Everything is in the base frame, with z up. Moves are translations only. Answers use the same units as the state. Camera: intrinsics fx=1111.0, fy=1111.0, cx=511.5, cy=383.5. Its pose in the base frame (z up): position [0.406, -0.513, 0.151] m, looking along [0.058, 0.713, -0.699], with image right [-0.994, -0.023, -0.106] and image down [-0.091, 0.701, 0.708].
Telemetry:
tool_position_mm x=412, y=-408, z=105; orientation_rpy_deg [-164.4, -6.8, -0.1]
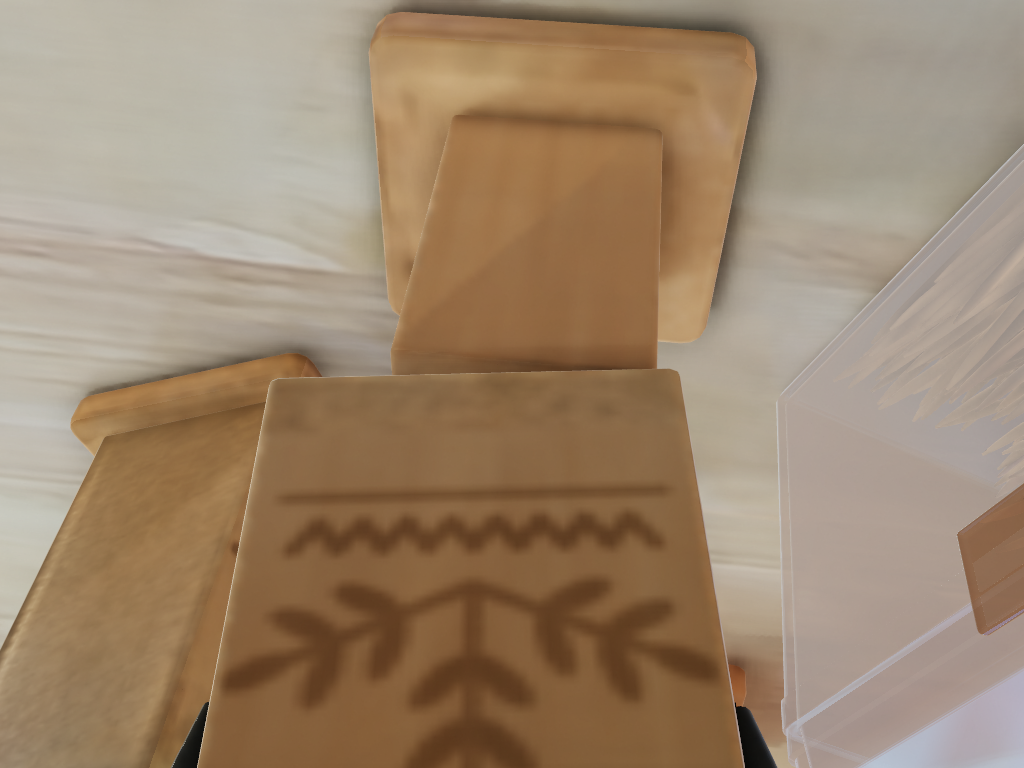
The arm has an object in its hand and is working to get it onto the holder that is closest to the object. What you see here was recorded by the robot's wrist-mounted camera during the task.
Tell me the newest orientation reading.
[-164.4, -6.8, -0.1]
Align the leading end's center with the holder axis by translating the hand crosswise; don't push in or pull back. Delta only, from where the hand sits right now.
x=-3, y=4, z=0
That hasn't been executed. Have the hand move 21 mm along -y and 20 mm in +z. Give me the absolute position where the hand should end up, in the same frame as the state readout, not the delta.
x=412, y=-429, z=125
